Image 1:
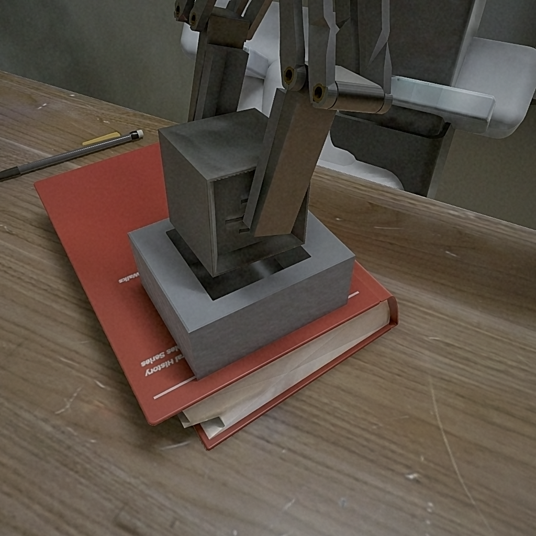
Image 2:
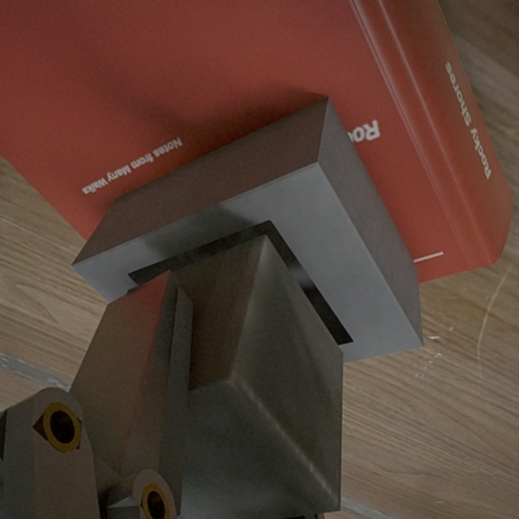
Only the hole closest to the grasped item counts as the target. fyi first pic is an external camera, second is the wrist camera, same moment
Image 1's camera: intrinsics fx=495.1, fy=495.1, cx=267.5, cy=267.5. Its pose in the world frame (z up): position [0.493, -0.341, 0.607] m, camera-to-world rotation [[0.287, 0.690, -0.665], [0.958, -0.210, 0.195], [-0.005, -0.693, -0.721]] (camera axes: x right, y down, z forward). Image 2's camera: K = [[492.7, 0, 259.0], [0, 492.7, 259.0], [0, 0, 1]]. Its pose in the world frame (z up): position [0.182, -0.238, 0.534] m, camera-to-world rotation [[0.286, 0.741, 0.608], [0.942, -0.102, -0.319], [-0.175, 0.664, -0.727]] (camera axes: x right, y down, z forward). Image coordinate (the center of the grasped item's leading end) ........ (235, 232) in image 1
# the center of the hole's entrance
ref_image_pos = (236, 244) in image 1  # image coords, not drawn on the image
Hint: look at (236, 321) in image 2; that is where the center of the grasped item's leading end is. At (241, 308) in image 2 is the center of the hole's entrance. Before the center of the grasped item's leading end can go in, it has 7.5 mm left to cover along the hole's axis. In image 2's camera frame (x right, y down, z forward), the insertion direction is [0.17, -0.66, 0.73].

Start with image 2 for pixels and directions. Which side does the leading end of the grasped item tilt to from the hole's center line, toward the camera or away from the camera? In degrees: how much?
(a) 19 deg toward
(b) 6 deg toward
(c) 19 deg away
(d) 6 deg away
d
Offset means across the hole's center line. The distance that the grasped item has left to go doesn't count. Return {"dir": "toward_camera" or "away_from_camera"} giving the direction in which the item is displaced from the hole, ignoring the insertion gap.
{"dir": "toward_camera"}
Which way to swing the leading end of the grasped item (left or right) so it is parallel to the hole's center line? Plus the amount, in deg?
0 deg
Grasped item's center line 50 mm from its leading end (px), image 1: (233, 147)
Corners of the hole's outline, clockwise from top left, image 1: (165, 232), (255, 197), (311, 256), (212, 301)
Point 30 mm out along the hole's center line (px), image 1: (233, 200)
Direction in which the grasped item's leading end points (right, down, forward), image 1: [-0.02, 0.76, 0.65]
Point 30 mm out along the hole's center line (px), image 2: (221, 379)
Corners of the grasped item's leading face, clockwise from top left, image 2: (128, 289), (265, 233), (343, 353), (215, 388)
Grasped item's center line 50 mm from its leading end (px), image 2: (201, 455)
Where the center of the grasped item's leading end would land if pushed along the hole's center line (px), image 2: (241, 305)
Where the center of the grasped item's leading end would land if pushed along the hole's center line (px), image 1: (236, 242)
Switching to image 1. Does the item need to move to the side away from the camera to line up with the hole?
No
